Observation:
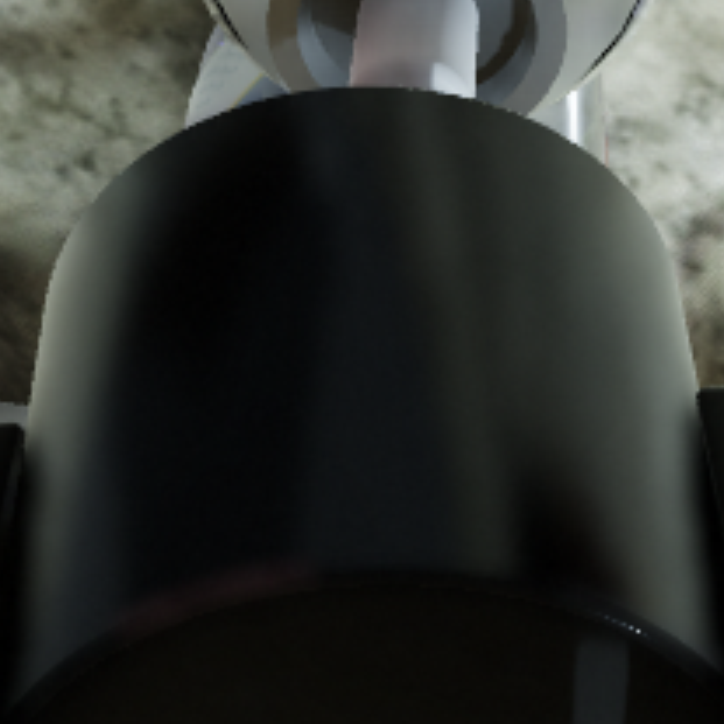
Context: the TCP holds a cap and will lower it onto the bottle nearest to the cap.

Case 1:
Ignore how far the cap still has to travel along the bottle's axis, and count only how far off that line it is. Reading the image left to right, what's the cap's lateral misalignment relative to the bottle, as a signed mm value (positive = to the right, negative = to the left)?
-2 mm

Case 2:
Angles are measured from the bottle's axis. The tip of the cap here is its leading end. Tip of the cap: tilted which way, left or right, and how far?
5° to the left

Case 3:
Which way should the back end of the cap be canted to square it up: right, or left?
It should be canted left.
